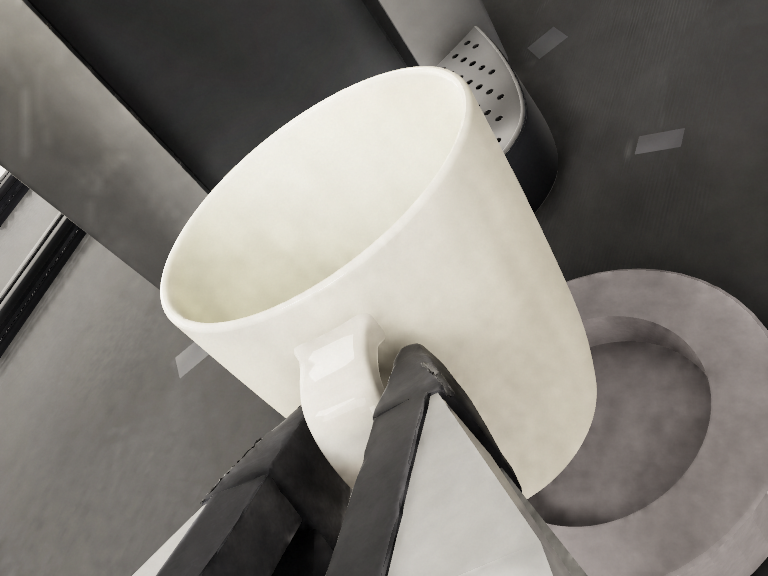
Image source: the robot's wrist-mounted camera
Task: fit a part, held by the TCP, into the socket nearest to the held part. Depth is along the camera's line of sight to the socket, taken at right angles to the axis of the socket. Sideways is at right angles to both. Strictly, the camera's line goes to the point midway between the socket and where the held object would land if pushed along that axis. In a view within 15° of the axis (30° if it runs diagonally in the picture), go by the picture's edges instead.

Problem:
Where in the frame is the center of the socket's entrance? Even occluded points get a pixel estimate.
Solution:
[586, 413]
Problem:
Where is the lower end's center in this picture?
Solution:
[492, 420]
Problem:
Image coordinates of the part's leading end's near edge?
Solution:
[543, 493]
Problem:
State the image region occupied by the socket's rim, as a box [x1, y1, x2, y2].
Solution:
[479, 316, 711, 526]
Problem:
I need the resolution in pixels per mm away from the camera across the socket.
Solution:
2.8
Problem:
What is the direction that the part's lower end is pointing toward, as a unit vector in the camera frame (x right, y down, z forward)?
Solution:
[0.53, 0.66, 0.53]
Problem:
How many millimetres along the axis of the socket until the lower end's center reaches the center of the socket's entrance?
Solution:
27.4 mm
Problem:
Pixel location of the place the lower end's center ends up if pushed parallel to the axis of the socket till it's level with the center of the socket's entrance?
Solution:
[534, 468]
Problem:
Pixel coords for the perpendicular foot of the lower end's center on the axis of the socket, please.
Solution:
[549, 361]
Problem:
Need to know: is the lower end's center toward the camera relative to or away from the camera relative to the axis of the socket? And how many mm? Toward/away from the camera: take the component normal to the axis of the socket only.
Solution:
4.2 mm toward
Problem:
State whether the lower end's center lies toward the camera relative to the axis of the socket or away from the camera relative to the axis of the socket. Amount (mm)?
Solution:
4.2 mm toward
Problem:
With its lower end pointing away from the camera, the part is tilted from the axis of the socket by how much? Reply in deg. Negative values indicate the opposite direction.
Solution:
-4.8
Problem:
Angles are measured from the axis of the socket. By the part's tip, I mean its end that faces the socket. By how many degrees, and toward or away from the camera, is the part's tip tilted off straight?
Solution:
4.8 degrees, toward the camera.
